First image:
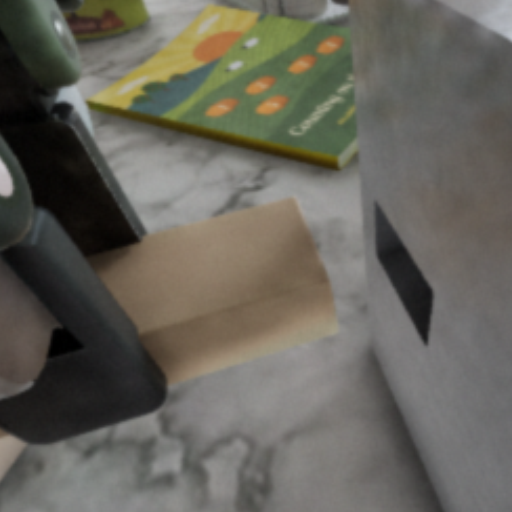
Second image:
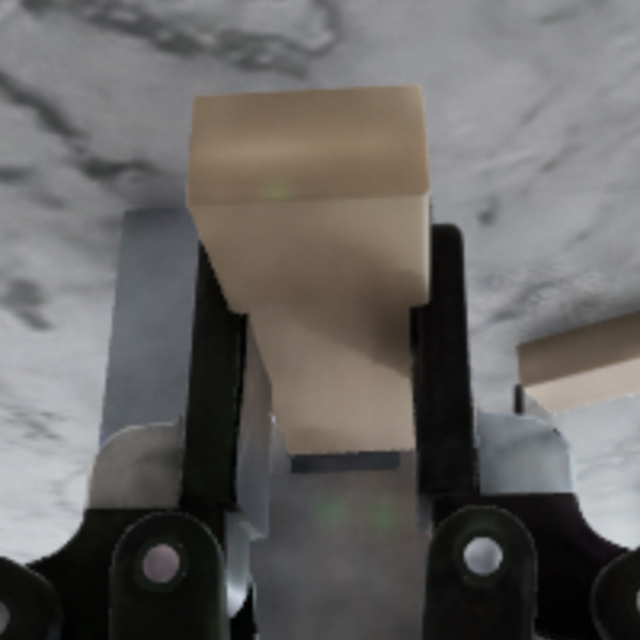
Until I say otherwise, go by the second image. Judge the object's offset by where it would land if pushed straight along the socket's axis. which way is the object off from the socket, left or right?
right
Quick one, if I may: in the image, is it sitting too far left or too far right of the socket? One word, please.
right
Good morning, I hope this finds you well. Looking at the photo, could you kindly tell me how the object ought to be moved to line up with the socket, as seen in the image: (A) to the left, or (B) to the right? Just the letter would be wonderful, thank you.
A
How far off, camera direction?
3 mm too close to the camera.
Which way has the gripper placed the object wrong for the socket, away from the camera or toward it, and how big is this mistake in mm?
Toward the camera, 3 mm.
